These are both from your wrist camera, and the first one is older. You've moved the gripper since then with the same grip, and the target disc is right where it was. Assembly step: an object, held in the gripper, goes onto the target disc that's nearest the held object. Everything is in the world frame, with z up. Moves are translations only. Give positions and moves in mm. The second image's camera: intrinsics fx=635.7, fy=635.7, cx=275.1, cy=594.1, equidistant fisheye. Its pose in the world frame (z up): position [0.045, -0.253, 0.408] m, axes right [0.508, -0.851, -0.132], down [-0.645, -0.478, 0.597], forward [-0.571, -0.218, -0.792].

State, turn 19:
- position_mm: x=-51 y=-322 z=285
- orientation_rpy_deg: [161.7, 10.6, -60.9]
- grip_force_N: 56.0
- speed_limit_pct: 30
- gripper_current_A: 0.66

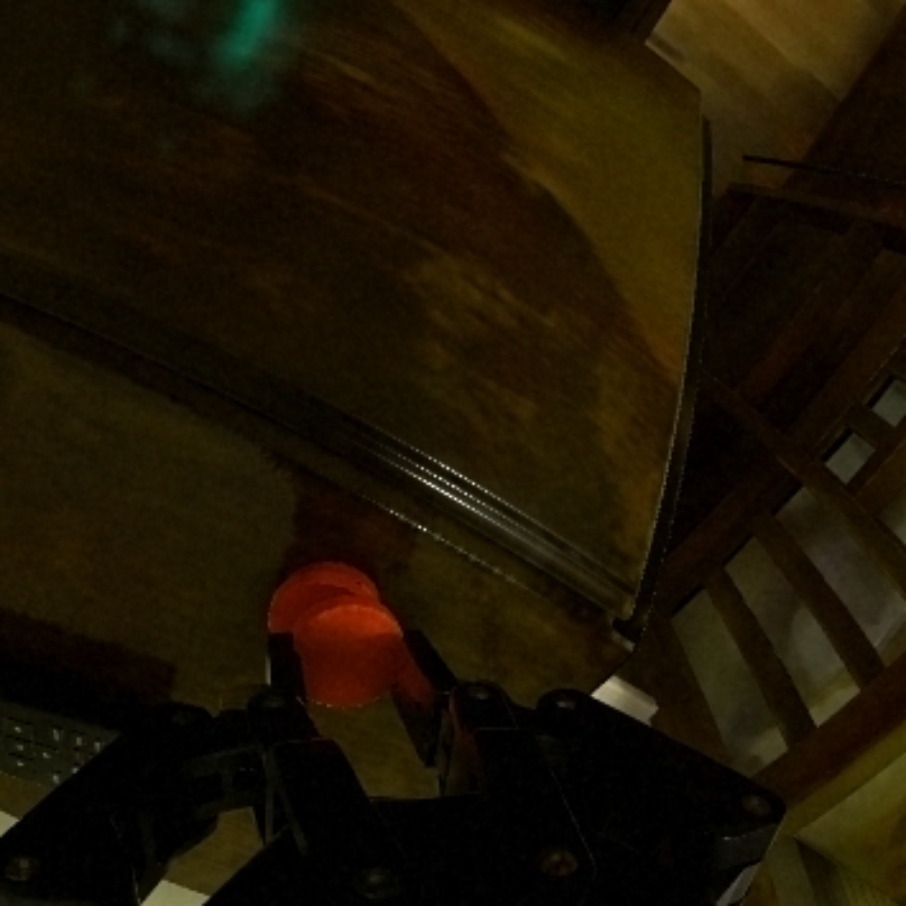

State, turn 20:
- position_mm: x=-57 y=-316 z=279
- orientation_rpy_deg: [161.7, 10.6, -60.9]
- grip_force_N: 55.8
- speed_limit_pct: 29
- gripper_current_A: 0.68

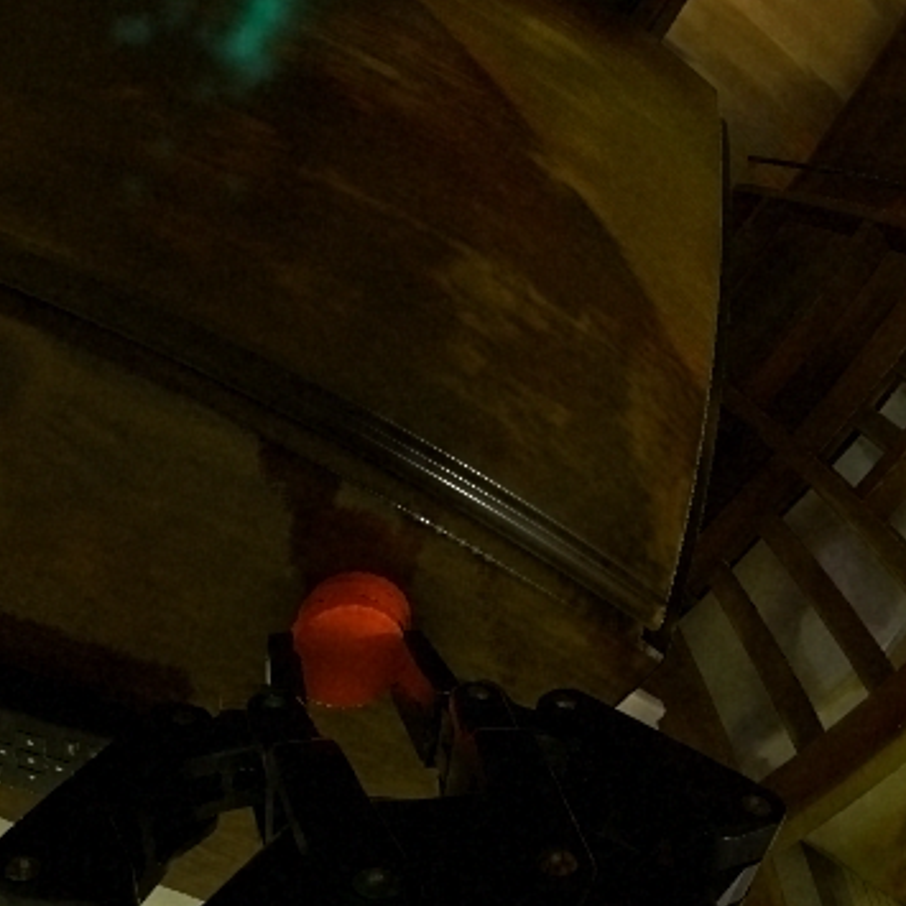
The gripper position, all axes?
x=-57 y=-316 z=279

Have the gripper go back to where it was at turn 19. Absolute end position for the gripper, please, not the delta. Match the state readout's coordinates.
x=-51 y=-322 z=285
